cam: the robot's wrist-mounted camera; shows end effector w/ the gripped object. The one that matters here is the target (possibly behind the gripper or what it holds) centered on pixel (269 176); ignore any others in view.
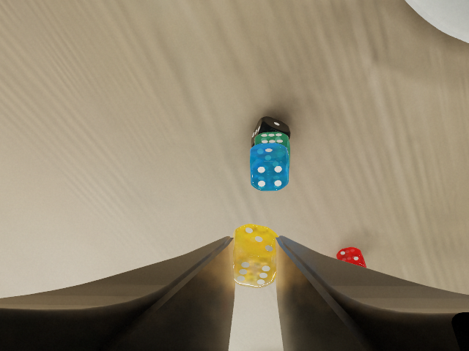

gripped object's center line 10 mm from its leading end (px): (253, 262)
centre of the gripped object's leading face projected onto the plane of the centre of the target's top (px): (252, 201)
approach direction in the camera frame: [0.04, -0.53, 0.85]
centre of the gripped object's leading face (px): (253, 239)
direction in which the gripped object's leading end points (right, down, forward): [0.05, -0.54, 0.84]
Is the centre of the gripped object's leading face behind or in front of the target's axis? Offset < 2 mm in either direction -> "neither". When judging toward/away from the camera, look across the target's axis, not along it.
behind
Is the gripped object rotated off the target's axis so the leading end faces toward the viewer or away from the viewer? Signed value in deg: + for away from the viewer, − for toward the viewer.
-1
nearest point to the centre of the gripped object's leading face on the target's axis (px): (273, 212)
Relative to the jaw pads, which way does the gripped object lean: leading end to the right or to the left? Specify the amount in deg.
0°
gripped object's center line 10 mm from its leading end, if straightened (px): (253, 262)
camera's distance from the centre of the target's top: 11.7 cm
